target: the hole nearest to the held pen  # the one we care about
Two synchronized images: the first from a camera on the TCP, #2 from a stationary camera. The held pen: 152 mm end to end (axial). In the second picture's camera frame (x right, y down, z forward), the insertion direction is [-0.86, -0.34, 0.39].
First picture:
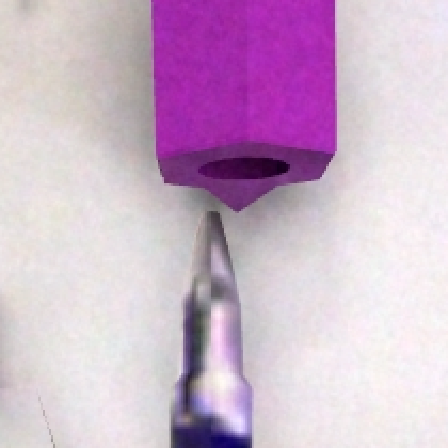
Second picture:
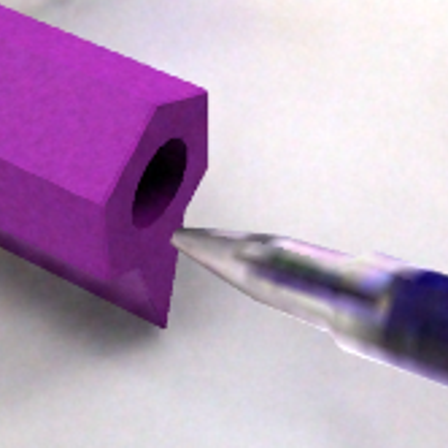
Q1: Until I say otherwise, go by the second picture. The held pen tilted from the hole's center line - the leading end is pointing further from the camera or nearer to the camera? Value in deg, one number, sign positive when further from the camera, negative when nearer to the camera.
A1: +8
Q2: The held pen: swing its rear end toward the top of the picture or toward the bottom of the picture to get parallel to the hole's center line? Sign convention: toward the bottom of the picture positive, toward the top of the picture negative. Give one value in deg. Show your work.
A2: Leading end at (177, 236)
30 mm back along its center line: (390, 310)
If it were straight, that would be at (391, 337)
The difference has a component of 24.5 px toward the top of the picture
At about 8.69 px/mm, that's 24.5 / 8.69 = 2.8 mm
Its rear end leans asin(2.8 / 30) = 5° that way, so its leading end points toward the bottom of the picture
=> +5
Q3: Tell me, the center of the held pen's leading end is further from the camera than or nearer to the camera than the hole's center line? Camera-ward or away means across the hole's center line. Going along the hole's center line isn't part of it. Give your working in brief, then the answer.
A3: The second picture: leading end at (177, 236), hole at (160, 184)
The first picture: leading end at (210, 214), hole at (243, 169)
Let g be the gap along the axis, d the offset away from the second picture's camera, and s the offset downward in the second picture
s ≈ 5.1 mm
In the second picture it looks 4.7 mm out along the axis: 0.92 g + 0.4 d - 0.01 s = 4.7
In the first picture it looks -5.1 mm across the axis (right is positive): 0.57 d - 0.82 s = -5.1
Solving: g = 5.9 mm, d = -1.6 mm
=> nearer
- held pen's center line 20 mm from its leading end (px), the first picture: (211, 347)
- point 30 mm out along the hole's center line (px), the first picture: (247, 376)
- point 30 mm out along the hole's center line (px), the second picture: (366, 278)
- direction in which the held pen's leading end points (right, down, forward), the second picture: [-0.84, -0.21, 0.50]
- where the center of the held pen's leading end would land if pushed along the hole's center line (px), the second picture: (139, 218)
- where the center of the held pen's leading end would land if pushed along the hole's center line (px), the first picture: (209, 174)
